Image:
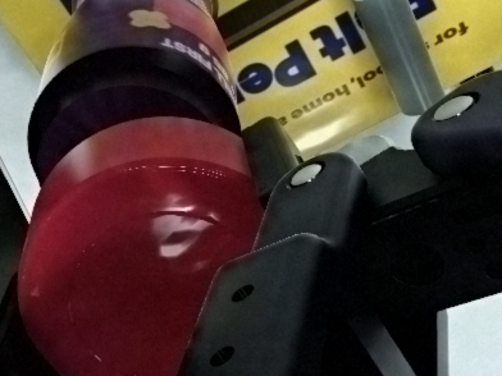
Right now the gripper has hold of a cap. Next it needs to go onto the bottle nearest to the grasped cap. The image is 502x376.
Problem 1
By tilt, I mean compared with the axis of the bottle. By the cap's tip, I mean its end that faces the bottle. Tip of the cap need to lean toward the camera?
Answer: Yes
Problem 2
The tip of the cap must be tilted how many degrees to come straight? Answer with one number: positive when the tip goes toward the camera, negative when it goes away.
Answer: +9°
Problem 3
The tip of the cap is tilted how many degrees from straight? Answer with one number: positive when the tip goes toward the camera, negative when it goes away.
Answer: -9°
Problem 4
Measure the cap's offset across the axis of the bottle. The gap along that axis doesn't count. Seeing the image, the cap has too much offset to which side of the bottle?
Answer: The right
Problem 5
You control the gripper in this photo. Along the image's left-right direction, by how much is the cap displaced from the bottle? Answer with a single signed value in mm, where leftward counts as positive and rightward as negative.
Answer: -7 mm
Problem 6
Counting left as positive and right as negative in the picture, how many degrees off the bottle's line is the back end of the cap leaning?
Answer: -2°
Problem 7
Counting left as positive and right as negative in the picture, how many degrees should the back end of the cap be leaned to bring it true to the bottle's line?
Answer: 2°
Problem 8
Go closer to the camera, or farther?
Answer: Farther.
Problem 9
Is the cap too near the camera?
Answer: Yes
